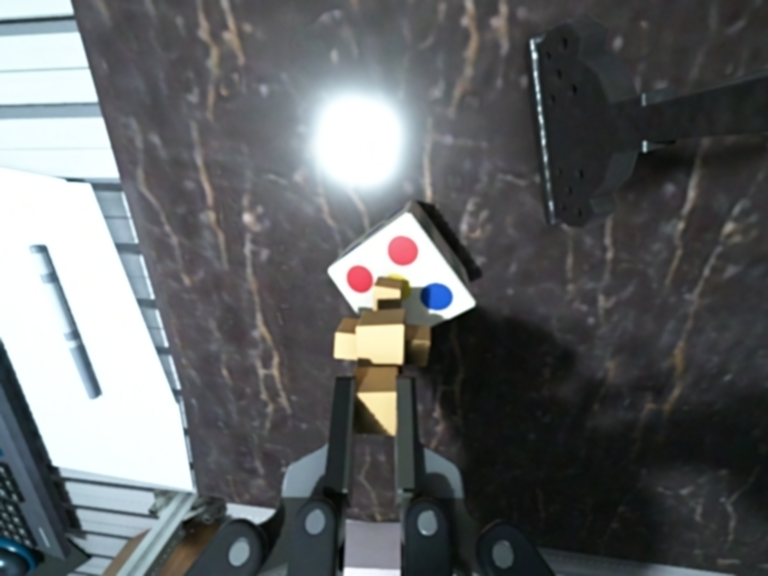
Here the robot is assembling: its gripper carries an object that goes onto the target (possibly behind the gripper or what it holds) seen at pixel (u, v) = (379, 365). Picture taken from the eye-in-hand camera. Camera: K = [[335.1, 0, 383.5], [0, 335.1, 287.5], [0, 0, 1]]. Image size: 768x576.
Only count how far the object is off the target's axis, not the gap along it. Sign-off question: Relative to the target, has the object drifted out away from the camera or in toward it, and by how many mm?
Out away from the camera, 8.8 mm
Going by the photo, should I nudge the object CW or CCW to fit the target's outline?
Nudge it 2° CW.
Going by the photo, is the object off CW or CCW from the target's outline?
It's off 2° CCW.
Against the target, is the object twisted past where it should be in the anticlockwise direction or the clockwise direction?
anticlockwise
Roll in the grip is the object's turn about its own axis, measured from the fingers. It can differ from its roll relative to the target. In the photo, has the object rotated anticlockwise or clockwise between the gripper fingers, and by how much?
It has rotated 3° anticlockwise between the fingers.
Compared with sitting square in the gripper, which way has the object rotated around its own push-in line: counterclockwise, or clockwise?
It has rotated counterclockwise, by 3 degrees.
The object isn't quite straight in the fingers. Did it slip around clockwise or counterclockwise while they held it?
It slipped around counterclockwise, 3 degrees.
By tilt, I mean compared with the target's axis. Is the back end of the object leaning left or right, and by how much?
Right, 7°
